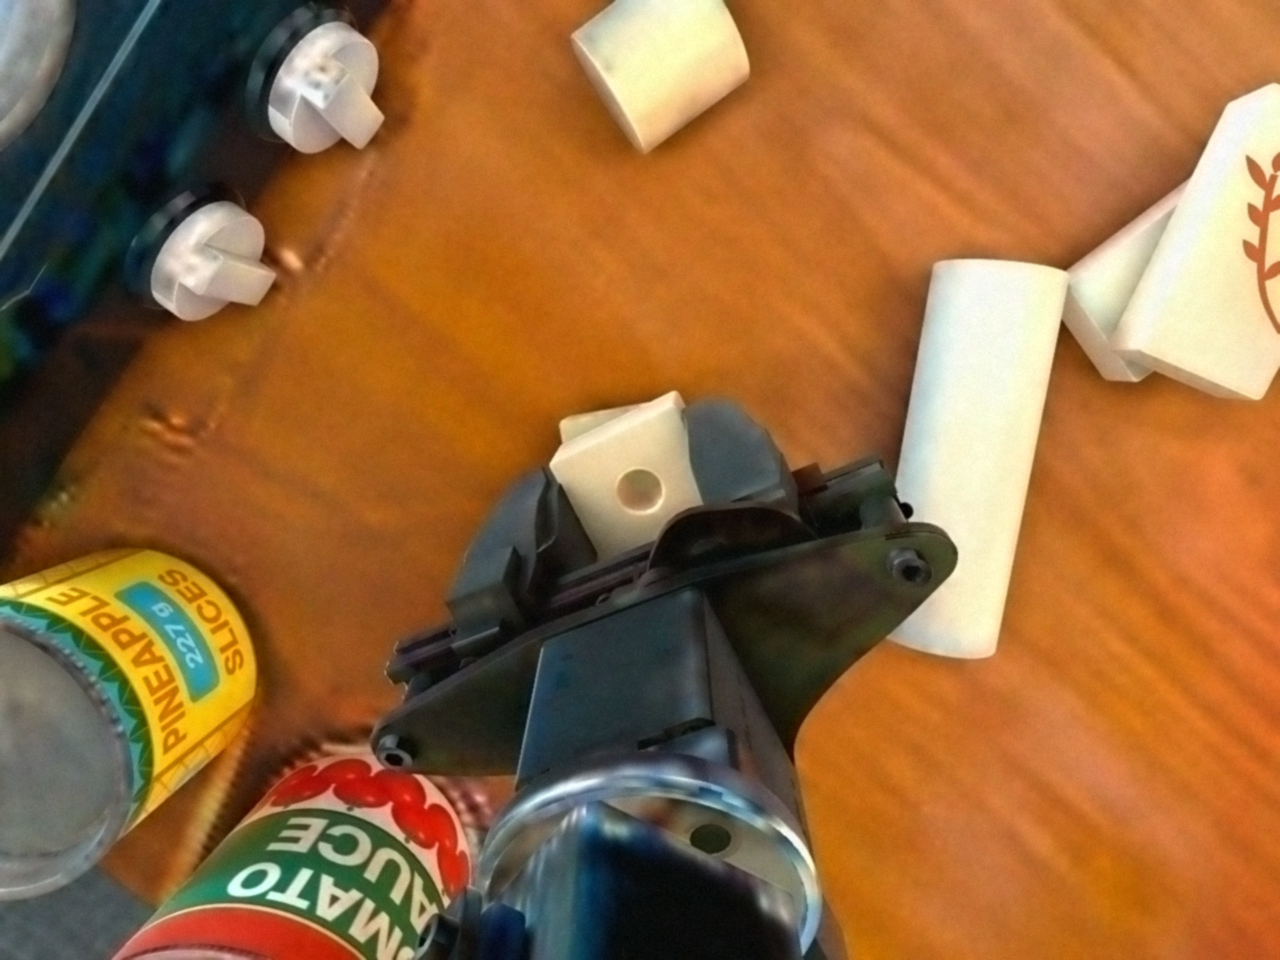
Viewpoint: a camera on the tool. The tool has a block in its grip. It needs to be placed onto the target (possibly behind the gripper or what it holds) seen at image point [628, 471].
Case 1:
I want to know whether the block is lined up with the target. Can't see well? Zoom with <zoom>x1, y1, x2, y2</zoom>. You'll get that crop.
<zoom>470, 340, 730, 600</zoom>
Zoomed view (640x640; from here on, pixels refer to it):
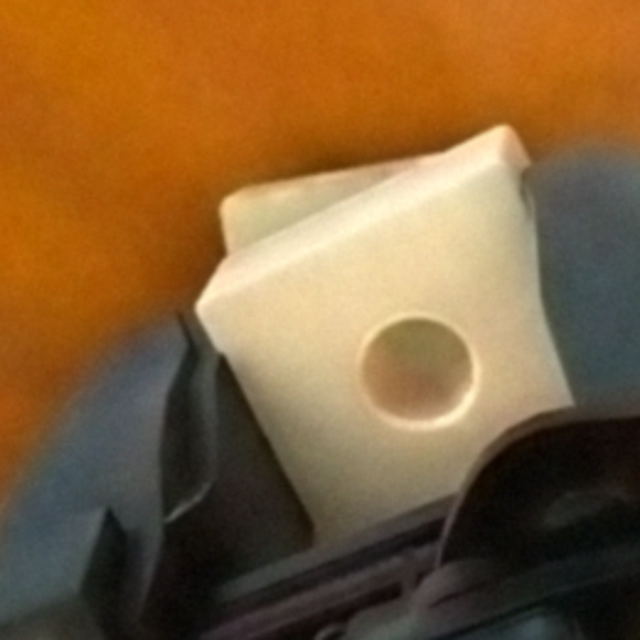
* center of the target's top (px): (389, 323)

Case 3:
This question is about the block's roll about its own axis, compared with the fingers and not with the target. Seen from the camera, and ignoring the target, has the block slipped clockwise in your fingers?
No

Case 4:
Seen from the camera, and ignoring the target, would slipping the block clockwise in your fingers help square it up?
Yes
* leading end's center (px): (432, 325)

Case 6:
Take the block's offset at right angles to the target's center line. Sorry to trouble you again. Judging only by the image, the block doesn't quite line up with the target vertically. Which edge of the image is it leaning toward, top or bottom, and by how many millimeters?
Top, 1 mm

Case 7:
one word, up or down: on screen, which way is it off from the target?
up
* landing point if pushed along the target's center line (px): (433, 316)
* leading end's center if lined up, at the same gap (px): (386, 332)

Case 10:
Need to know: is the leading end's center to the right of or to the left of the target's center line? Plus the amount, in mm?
right, 4 mm

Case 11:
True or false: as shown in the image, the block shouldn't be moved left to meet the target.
False

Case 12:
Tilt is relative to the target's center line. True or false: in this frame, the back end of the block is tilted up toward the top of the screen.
False

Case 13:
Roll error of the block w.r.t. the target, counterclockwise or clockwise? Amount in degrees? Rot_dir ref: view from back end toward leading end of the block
counterclockwise, 16.8°
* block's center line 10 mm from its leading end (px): (424, 359)

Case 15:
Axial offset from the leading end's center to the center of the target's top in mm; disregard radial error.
Unclear when looking along the axis: roughly 0 to 20 mm. A look from the side would settle it.
